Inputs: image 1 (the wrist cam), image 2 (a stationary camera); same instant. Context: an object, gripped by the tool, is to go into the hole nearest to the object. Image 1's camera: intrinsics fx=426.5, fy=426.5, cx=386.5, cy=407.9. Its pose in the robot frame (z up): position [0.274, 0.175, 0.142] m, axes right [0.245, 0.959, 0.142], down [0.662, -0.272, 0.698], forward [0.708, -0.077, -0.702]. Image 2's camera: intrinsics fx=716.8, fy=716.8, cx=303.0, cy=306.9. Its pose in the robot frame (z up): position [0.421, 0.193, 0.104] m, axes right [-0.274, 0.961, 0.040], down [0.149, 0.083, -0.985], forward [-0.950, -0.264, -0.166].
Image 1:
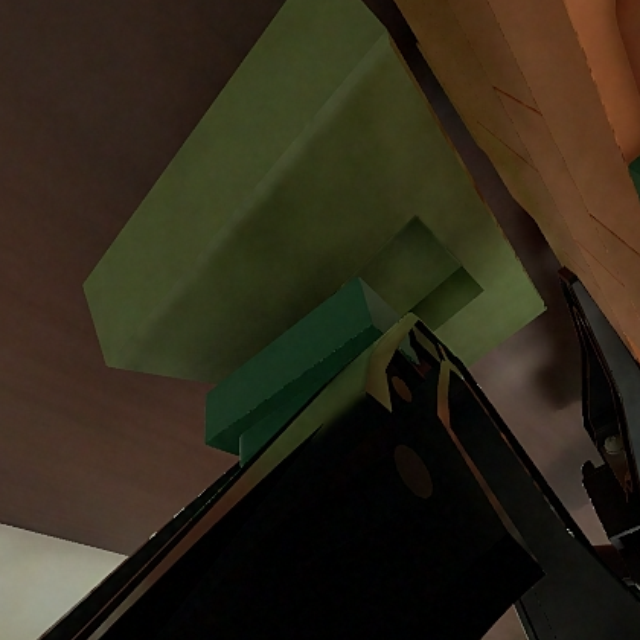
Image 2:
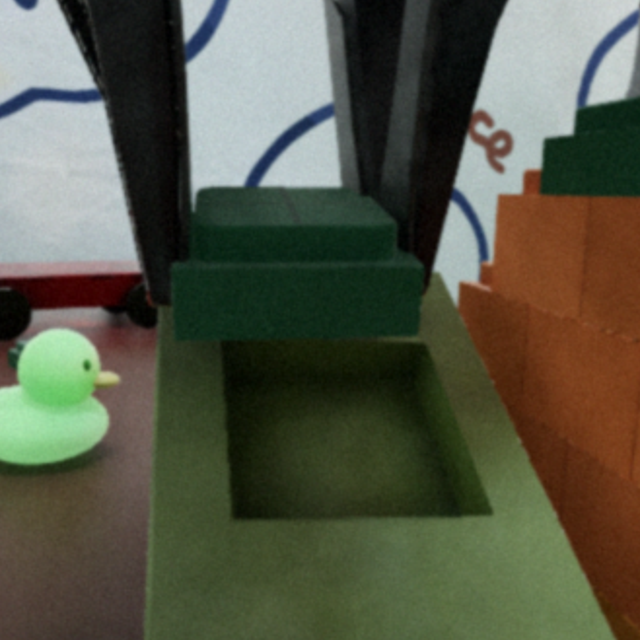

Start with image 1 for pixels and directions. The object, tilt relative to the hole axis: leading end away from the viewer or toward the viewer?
Away
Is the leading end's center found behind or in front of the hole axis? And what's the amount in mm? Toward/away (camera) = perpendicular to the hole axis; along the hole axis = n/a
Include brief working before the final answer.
Image 1: leading end at (344, 384), hole at (386, 320)
Image 2: leading end at (287, 297), hole at (344, 417)
Let g be the gap along the axis, d the offset away from image 1's camera, and s the offset to the right in image 1
s ≈ -12.7 mm
In image 1 it looks 5.3 mm out along the axis: 0.86 g + 0.5 d + 0.04 s = 5.3
In image 2 it looks 14.4 mm out along the axis: 0.71 g - 0.7 d = 14.4
Solving: g = 11.8 mm, d = -8.6 mm
=> In front, 8.6 mm
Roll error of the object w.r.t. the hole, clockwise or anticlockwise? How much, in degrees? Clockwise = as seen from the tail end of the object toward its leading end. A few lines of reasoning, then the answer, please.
Across its leading end, its midline runs from (279, 427) to (419, 334)
Matched to the hole, that would run from (282, 428) to (417, 332)
So it's rolled about 2° clockwise
=> Clockwise, 2°
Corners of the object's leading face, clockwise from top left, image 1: (204, 394), (357, 274), (463, 376), (335, 452)
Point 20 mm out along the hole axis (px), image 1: (437, 402)
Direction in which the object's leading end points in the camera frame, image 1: [-0.22, -0.79, 0.57]
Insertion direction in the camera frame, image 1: [-0.46, -0.82, 0.34]
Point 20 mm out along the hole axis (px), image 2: (374, 309)
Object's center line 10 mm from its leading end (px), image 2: (288, 231)
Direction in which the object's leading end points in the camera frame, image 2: [-0.03, 0.94, 0.34]
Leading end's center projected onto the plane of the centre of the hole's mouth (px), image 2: (276, 357)
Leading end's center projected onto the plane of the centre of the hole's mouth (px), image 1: (316, 332)
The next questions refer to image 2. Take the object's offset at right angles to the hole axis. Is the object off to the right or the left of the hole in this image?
The left
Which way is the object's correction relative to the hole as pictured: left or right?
Right
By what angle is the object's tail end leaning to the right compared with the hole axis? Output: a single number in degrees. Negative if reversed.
-10
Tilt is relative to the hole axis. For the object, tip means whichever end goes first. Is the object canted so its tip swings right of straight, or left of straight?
Right
